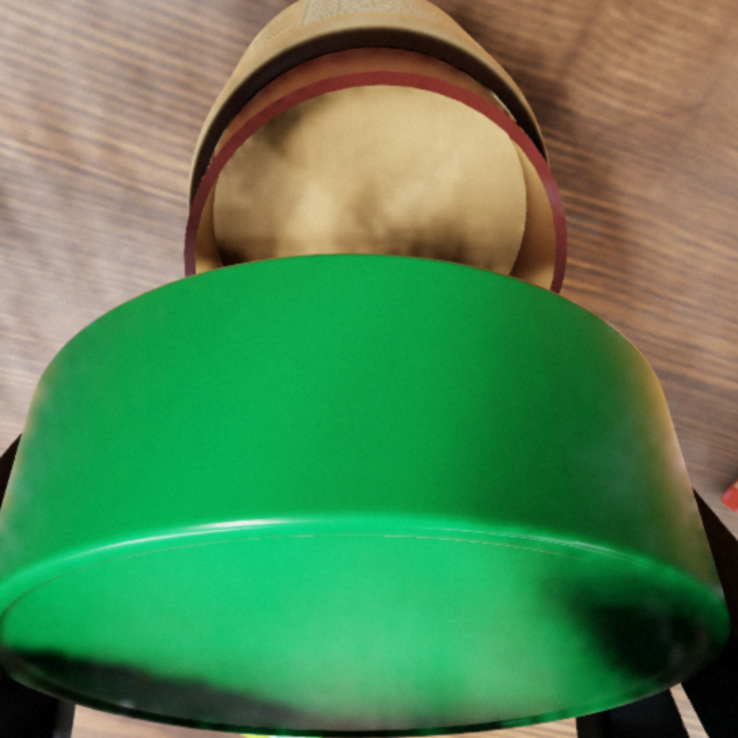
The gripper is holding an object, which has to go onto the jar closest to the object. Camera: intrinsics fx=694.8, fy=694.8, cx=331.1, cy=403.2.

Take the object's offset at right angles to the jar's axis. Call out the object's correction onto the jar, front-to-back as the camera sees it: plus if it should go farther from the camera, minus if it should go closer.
-3.6 mm
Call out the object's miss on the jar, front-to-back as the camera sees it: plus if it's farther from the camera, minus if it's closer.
+3.6 mm
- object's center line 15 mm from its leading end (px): [346, 611]
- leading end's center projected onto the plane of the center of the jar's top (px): [341, 301]
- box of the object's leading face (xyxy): [30, 253, 666, 585]
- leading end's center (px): [345, 476]
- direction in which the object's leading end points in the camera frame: [0.01, -0.82, 0.58]
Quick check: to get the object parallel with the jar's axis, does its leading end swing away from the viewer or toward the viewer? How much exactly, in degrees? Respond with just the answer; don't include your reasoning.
19° away
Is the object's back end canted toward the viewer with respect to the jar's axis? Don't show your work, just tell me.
no
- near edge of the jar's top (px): [363, 69]
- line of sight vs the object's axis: 61°
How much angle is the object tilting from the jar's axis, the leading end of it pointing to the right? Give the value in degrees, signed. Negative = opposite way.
2
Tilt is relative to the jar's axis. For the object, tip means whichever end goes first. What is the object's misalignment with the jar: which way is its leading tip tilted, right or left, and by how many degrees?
Right, 2 degrees
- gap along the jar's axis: 41.8 mm
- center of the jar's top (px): [373, 277]
